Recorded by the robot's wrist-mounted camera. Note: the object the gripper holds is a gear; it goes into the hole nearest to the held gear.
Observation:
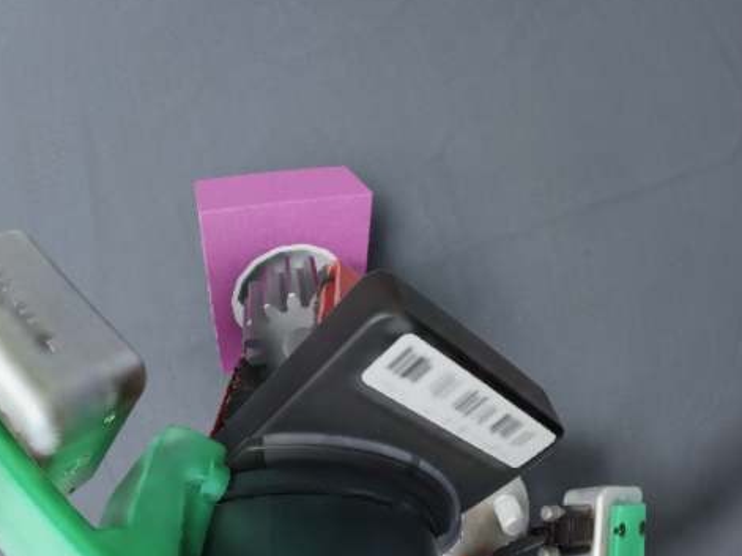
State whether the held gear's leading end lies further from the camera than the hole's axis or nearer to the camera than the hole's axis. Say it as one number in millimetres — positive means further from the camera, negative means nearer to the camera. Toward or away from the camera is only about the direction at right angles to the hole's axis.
-5.8

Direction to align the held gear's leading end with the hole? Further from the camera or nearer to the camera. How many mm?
Further, 5.8 mm

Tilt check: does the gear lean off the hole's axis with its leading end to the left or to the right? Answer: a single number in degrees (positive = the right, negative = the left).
9

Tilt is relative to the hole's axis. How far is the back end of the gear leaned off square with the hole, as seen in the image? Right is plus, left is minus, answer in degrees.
-9°

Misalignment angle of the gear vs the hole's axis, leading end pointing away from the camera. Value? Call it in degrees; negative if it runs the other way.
5

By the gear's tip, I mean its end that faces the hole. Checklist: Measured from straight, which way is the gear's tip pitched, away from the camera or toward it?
The tip is pitched 5° away from the camera.
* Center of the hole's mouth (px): (292, 297)
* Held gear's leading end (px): (299, 303)
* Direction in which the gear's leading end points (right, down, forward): [-0.07, -0.58, 0.81]
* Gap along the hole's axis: 12.5 mm
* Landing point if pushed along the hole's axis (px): (291, 285)
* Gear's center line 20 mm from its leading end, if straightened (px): (313, 336)
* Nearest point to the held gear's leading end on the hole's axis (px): (299, 315)
